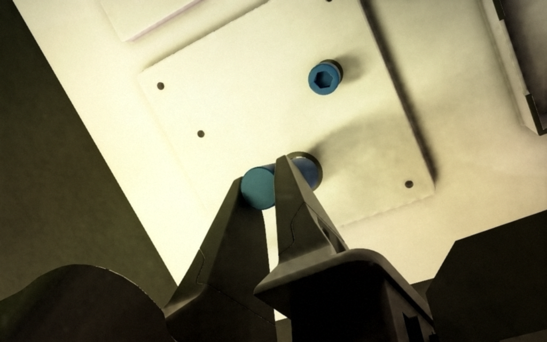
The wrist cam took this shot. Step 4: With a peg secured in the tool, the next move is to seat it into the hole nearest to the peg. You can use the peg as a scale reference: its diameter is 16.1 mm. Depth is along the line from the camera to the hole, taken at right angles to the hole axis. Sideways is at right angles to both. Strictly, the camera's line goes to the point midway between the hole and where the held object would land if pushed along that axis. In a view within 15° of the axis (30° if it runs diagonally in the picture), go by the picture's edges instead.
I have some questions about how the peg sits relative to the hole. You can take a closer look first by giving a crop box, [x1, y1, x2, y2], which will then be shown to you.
[220, 130, 360, 270]
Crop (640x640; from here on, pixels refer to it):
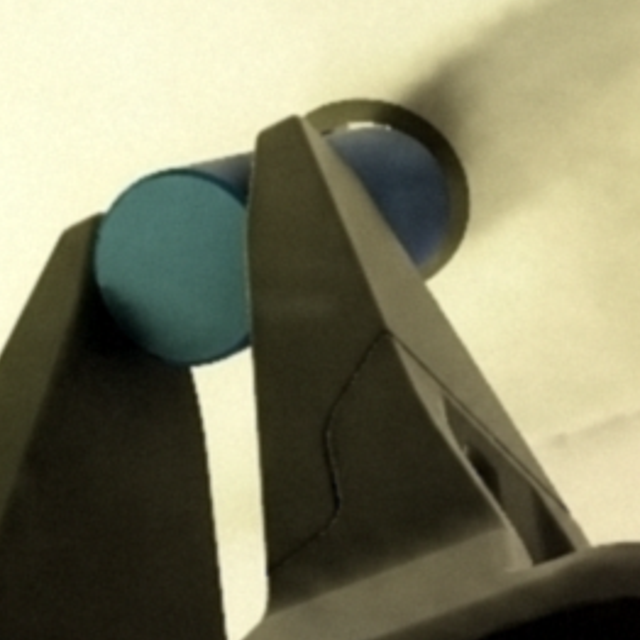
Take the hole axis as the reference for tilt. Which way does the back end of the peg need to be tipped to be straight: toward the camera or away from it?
The back end needs to be tipped away from the camera.
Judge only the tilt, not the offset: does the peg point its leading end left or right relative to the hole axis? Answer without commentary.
Right
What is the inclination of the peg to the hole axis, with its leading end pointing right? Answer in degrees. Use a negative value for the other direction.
14
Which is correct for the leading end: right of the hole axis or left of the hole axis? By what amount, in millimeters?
1 mm right
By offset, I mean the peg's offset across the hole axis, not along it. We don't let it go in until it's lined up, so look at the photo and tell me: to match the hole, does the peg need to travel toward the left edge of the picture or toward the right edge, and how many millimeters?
Toward the left edge, 1 mm
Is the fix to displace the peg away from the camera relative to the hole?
Yes
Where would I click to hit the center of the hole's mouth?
(365, 199)
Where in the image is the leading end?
(376, 204)
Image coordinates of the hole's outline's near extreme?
(398, 130)
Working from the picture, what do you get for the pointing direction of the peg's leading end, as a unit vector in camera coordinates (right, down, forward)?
[0.38, -0.10, 0.92]
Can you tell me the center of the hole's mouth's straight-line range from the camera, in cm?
21.3 cm
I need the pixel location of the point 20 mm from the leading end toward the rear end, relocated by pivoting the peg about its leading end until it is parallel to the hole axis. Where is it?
(343, 274)
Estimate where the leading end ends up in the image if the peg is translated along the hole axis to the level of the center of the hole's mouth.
(385, 184)
